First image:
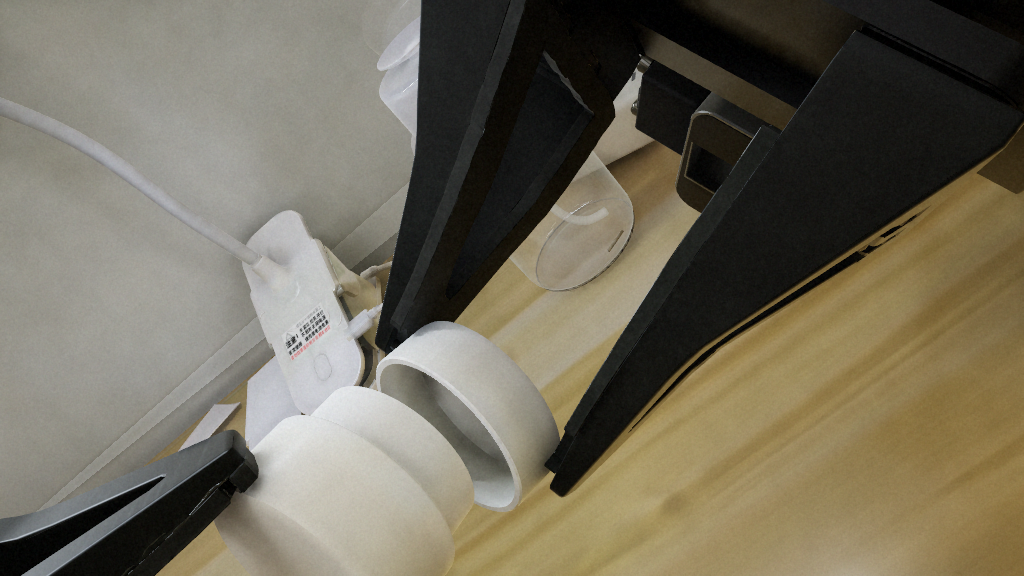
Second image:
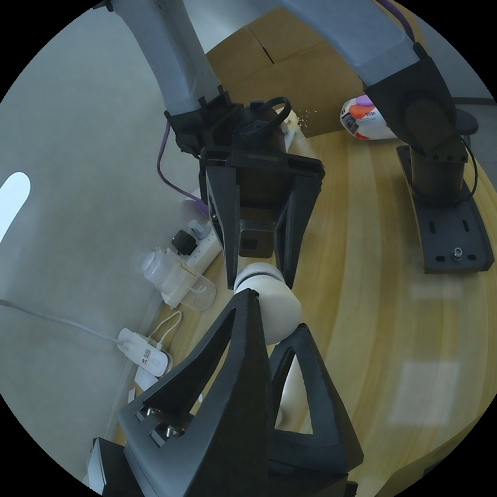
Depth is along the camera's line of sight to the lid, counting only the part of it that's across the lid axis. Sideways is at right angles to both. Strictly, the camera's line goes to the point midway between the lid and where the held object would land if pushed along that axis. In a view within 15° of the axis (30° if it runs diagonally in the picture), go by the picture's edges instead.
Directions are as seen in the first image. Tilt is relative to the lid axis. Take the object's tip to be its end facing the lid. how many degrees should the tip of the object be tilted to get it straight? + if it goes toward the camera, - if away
+8°
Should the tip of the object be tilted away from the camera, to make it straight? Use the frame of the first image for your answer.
No
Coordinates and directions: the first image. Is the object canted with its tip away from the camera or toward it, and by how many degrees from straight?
Tip away from the camera, 8°
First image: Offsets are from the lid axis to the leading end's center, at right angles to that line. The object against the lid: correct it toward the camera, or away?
away
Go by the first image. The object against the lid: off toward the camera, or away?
toward the camera
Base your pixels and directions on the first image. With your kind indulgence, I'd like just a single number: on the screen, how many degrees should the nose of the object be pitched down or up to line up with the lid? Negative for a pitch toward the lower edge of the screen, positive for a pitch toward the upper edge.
-7°
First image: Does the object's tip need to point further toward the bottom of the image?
Yes
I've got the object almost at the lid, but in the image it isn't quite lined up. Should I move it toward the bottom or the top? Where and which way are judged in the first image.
bottom
